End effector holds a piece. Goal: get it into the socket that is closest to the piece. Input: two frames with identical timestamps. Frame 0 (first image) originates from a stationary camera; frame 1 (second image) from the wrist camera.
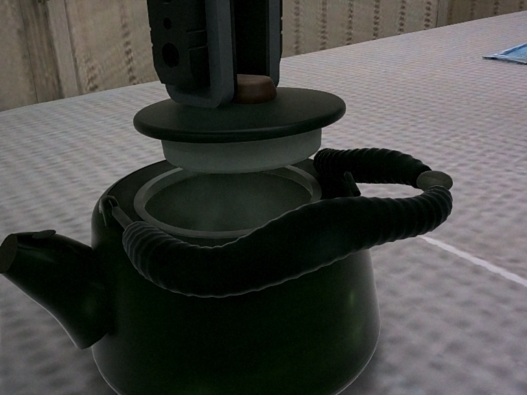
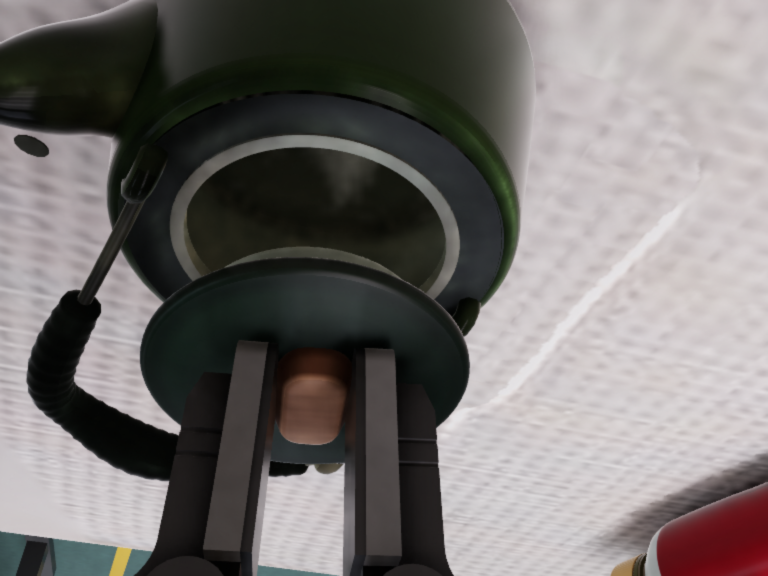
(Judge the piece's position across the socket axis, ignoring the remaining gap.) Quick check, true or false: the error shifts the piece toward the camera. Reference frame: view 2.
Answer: False
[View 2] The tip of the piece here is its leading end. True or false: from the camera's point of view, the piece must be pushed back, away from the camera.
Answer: False
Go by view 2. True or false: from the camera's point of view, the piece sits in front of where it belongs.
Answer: False
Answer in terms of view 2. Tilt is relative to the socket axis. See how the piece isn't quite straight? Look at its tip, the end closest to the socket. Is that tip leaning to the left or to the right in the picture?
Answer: Left
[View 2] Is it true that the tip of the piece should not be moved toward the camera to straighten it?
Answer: No
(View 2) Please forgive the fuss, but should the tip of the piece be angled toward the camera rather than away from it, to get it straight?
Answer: Yes
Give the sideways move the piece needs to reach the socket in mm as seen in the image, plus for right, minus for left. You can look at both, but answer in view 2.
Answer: -0.7 mm
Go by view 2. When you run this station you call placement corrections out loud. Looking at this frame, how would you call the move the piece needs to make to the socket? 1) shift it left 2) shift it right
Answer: 1
